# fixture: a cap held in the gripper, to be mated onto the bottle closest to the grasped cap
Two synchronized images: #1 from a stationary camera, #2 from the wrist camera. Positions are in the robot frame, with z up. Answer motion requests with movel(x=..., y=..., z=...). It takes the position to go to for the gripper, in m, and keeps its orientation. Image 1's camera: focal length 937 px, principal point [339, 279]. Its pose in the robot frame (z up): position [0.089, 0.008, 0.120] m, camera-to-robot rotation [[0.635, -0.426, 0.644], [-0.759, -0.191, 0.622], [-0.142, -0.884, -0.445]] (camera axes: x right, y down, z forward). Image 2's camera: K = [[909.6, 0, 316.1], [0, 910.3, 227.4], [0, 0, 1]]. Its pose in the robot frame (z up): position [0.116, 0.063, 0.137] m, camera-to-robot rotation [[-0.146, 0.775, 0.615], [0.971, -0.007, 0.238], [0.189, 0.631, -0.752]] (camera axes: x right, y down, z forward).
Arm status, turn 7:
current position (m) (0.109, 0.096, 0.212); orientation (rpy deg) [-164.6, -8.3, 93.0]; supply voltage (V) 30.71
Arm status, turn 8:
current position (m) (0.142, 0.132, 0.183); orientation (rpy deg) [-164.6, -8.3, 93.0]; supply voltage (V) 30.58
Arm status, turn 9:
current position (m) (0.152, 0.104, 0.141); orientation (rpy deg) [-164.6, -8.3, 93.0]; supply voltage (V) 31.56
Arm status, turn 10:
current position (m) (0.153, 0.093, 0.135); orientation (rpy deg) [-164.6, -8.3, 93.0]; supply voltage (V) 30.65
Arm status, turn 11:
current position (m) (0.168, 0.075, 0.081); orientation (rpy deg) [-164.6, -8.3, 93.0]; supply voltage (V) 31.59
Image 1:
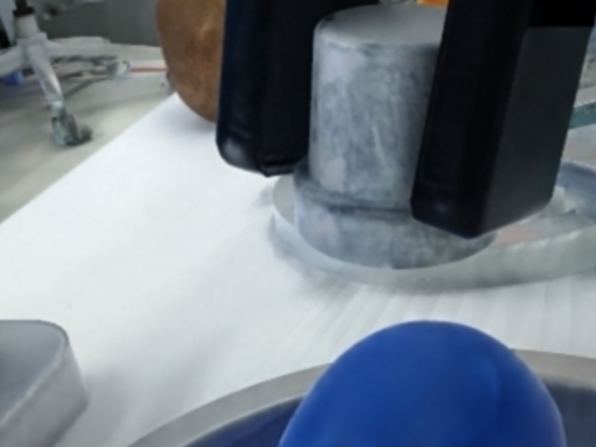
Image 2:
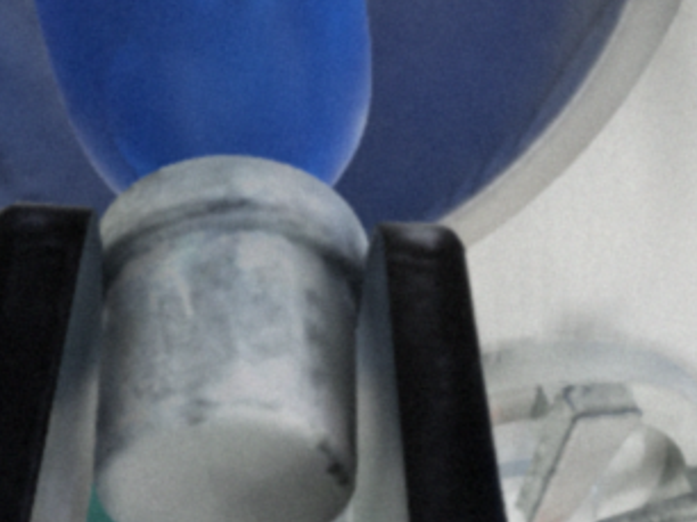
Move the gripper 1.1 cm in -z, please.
movel(x=0.168, y=0.075, z=0.070)

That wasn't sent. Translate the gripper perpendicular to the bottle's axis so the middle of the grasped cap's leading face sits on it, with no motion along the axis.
movel(x=0.171, y=0.078, z=0.081)

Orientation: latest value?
[-164.6, -8.3, 93.0]

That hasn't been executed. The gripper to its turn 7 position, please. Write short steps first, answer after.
Now at (0.168, 0.075, 0.081)
Move by (-0.059, 0.021, 0.131)
x: 0.168 - 0.059 = 0.109
y: 0.075 + 0.021 = 0.096
z: 0.081 + 0.131 = 0.212
Answer: movel(x=0.109, y=0.096, z=0.212)
